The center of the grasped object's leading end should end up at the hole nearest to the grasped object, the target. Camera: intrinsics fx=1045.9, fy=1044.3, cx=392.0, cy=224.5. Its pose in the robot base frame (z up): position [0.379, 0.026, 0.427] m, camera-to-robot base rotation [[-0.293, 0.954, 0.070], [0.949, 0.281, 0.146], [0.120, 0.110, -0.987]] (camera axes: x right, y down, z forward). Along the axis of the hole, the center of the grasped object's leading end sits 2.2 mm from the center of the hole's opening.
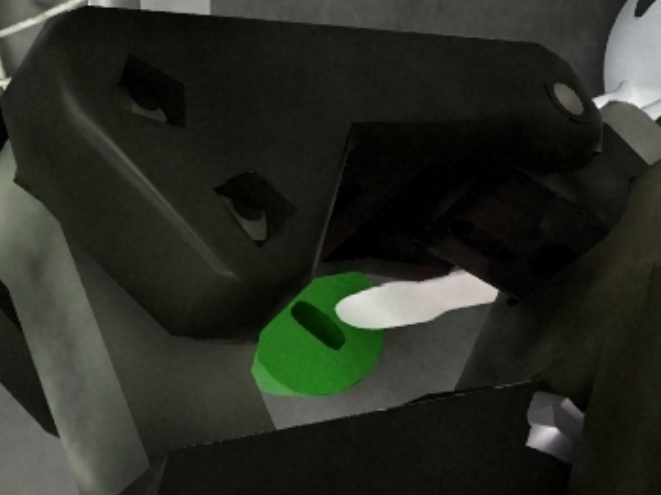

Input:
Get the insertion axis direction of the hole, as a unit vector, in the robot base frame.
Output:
[0.30, -0.11, -0.95]
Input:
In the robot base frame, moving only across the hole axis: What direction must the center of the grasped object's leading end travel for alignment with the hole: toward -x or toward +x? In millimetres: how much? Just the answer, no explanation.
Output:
3.4 mm +x
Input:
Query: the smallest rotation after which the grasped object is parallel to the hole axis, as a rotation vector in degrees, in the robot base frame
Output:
[0, 0, 0]
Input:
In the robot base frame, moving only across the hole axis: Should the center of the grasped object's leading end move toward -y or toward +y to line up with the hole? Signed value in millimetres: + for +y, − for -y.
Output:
-6.4
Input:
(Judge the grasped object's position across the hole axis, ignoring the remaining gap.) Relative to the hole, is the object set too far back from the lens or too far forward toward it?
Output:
Too far back from the lens, 7.5 mm.
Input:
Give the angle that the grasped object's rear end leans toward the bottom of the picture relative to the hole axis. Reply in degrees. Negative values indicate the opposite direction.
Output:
0
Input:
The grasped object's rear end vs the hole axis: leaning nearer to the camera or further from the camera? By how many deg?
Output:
0 degrees
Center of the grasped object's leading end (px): (343, 317)
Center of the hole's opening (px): (319, 324)
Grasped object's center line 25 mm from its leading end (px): (366, 311)
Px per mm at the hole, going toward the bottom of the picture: 3.2
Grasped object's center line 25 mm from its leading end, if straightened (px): (365, 311)
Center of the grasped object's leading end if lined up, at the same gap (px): (320, 323)
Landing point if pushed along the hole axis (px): (341, 318)
